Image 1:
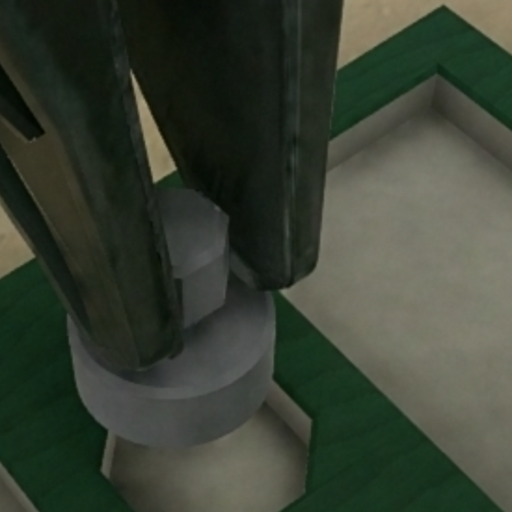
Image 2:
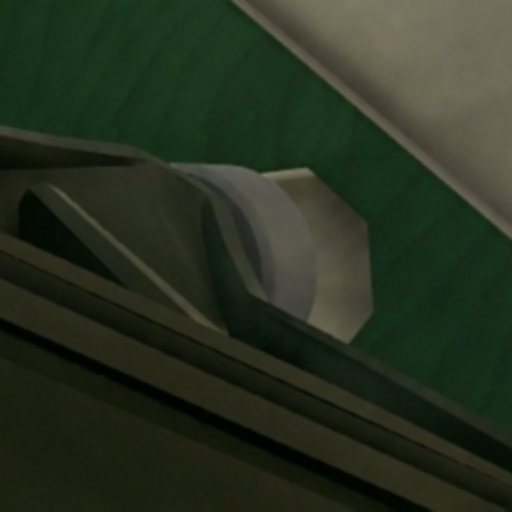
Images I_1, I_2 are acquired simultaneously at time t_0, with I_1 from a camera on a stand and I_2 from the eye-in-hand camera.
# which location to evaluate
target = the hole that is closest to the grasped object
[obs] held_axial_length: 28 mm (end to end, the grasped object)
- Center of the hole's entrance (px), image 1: [206, 442]
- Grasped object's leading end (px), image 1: [173, 370]
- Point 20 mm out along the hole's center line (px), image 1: [204, 369]
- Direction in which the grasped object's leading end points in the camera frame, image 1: [0.12, 0.58, 0.81]
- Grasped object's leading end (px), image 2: [227, 269]
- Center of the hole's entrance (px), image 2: [271, 274]
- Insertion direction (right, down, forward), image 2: [0.57, 0.12, 0.81]
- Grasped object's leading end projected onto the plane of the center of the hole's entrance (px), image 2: [297, 274]
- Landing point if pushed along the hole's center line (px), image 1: [178, 437]
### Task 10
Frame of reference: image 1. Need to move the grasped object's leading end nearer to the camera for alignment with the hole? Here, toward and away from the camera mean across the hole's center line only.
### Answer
Yes
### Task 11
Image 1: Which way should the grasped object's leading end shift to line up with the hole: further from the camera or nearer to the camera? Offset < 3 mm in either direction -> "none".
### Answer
none
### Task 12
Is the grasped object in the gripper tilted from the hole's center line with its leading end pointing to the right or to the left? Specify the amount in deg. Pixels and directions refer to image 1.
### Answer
0 deg
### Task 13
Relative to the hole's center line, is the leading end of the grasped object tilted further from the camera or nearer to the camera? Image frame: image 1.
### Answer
Nearer
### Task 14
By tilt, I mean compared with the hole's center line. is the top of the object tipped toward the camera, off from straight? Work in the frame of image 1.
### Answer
no
